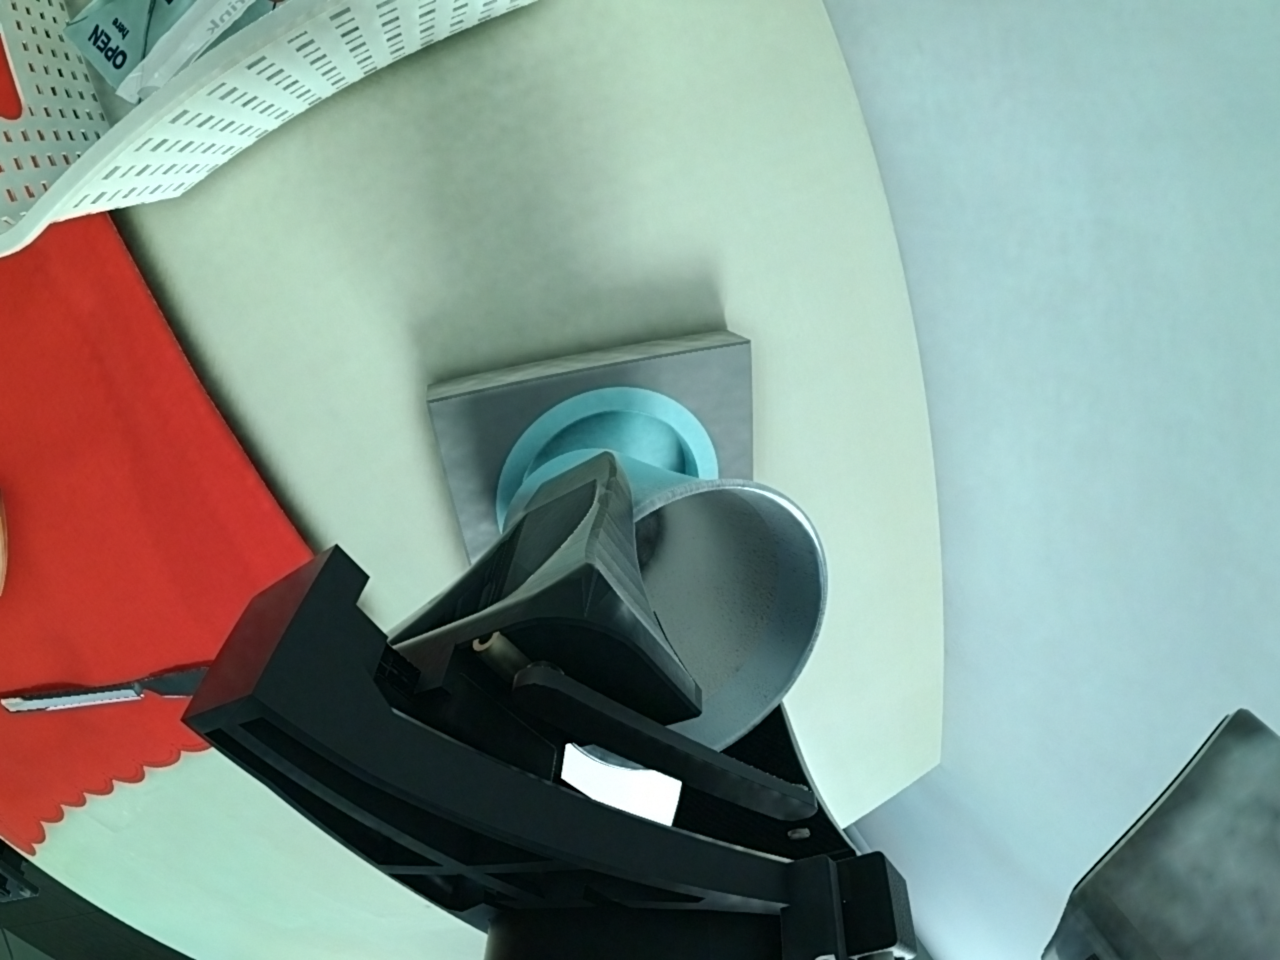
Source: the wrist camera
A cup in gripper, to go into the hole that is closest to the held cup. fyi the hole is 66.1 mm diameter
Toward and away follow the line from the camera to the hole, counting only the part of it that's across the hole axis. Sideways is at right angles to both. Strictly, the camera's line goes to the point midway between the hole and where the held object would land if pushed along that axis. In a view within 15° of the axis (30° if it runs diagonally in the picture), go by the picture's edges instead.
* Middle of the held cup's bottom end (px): [584, 532]
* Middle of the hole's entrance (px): [612, 499]
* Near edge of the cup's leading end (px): [544, 463]
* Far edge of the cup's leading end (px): [619, 592]
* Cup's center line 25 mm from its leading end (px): [612, 559]
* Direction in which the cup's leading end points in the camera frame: [-0.43, -0.25, 0.87]
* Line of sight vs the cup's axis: 29°
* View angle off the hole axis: 31°
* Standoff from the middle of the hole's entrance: 7.4 mm
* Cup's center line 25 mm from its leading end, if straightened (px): [602, 572]
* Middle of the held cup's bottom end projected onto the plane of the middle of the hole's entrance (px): [579, 522]
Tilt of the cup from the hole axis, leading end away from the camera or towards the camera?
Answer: Away
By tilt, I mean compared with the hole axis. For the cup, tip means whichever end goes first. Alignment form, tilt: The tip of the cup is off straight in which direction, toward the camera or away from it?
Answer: The tip is off straight by 5° away from the camera.
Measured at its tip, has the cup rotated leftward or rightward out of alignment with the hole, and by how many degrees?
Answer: Leftward, 11°
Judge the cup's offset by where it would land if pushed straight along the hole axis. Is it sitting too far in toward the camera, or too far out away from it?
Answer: Too far out away from it
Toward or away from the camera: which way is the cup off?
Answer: Away from the camera
